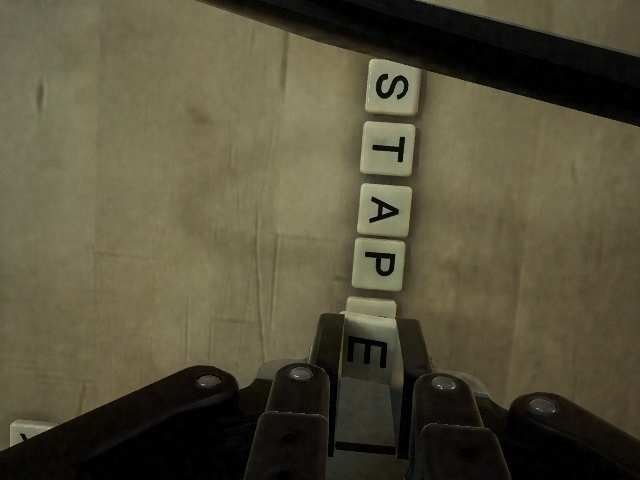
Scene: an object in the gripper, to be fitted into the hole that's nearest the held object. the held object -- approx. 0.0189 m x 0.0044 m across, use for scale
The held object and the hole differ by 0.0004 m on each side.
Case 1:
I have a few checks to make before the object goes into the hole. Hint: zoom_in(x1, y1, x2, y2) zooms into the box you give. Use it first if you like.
zoom_in(230, 270, 440, 480)
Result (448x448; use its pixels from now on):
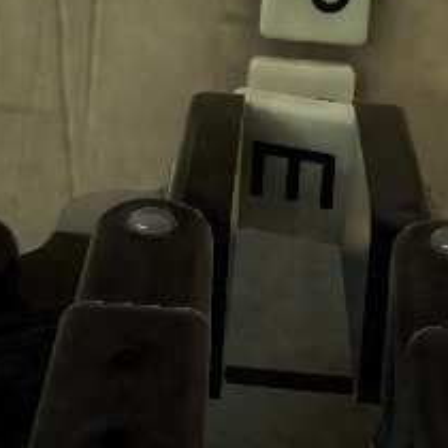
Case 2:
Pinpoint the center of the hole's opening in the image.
(295, 380)
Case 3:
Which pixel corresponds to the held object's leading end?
(289, 230)
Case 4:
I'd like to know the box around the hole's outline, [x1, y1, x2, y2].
[224, 365, 369, 396]
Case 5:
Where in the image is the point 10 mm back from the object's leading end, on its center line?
(294, 163)
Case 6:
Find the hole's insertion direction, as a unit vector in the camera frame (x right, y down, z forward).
[-0.08, 0.99, 0.13]
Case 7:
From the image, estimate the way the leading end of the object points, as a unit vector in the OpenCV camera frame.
[-0.05, 0.96, 0.29]
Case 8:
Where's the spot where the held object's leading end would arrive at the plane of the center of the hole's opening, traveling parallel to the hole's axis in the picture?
(275, 378)
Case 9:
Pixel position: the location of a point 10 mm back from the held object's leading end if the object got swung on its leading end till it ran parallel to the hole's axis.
(295, 159)
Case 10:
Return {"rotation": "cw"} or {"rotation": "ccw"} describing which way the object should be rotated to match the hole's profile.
{"rotation": "ccw"}
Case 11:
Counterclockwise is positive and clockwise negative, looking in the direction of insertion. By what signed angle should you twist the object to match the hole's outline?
+13°
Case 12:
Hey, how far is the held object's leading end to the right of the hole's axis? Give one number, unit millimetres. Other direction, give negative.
-2.8
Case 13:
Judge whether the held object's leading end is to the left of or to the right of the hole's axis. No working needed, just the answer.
Left
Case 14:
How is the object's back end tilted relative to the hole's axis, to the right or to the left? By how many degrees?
0°
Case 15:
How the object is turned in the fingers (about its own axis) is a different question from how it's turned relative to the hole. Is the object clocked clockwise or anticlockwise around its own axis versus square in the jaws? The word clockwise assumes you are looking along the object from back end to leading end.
Clockwise
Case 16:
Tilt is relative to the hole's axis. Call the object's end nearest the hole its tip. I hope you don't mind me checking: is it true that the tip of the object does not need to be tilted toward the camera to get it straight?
No
